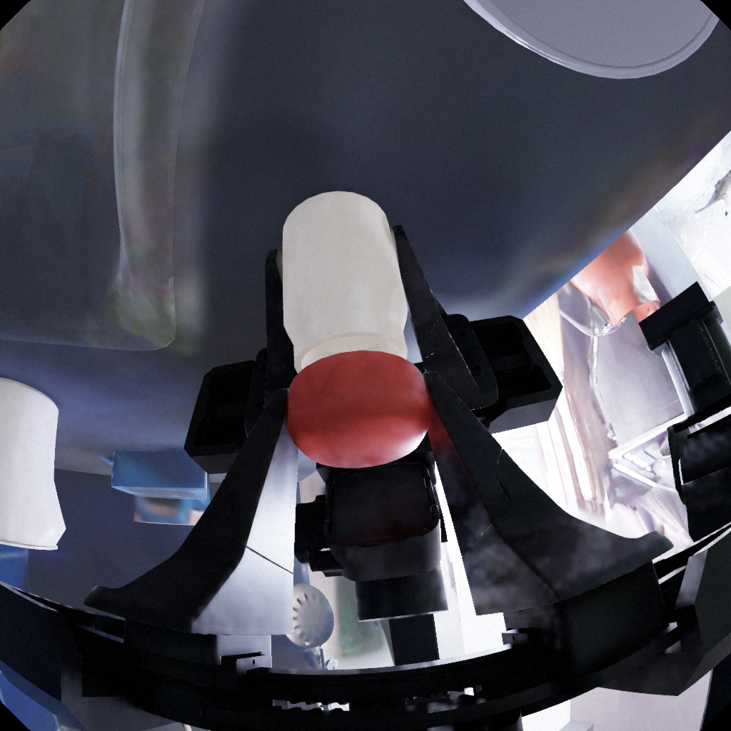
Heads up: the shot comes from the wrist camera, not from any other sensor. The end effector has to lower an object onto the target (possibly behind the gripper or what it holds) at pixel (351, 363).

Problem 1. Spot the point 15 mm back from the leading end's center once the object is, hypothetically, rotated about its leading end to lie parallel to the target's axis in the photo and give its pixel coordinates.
[363, 443]
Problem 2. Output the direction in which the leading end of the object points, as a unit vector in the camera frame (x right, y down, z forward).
[-0.10, -0.78, 0.62]
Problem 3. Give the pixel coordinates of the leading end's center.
[357, 395]
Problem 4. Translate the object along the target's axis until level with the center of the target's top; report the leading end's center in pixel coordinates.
[354, 372]
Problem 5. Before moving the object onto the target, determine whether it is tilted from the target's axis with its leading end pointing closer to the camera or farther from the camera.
Farther
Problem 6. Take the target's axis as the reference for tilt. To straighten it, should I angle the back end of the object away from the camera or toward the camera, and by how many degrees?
Away from the camera, 12 degrees
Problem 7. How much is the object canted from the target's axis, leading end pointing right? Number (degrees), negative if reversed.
1
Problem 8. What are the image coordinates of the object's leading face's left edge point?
[289, 402]
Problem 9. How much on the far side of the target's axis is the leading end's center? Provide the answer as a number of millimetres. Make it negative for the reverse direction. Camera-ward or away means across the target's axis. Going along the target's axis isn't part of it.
7
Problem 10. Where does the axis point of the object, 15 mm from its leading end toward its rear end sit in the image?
[361, 439]
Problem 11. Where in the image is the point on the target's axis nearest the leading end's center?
[354, 387]
